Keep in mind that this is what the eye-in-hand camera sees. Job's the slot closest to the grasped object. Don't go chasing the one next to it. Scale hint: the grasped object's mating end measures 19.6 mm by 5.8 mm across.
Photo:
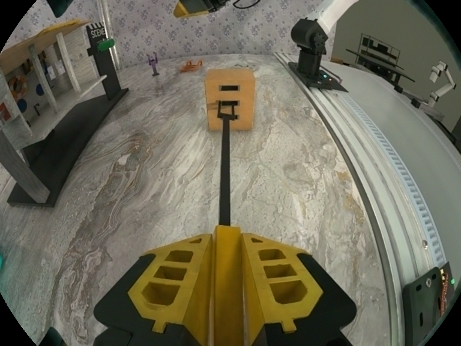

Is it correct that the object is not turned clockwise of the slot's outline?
No
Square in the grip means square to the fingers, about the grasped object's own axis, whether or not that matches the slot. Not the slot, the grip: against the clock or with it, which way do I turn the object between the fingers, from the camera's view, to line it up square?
against
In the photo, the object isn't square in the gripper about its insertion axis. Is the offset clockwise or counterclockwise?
Clockwise
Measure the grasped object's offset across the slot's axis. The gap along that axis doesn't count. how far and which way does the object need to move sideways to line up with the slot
4 mm right
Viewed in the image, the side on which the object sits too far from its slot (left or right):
Left
